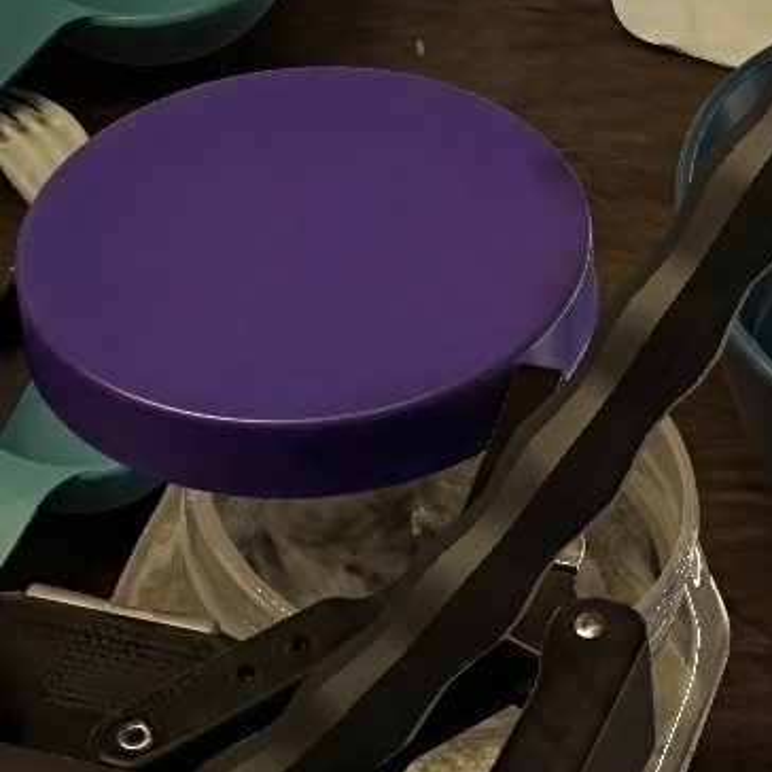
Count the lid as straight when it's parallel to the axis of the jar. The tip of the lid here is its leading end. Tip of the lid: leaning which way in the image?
Right
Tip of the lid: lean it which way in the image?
Left
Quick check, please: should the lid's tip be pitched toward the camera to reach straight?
No
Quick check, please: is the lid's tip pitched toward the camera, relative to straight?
Yes
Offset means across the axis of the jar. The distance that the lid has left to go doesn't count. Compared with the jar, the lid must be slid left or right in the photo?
Right
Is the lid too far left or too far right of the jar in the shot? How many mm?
Left, 28 mm
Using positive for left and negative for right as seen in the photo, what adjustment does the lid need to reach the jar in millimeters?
-28 mm
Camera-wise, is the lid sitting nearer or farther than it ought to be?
farther
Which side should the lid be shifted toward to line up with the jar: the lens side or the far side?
the lens side
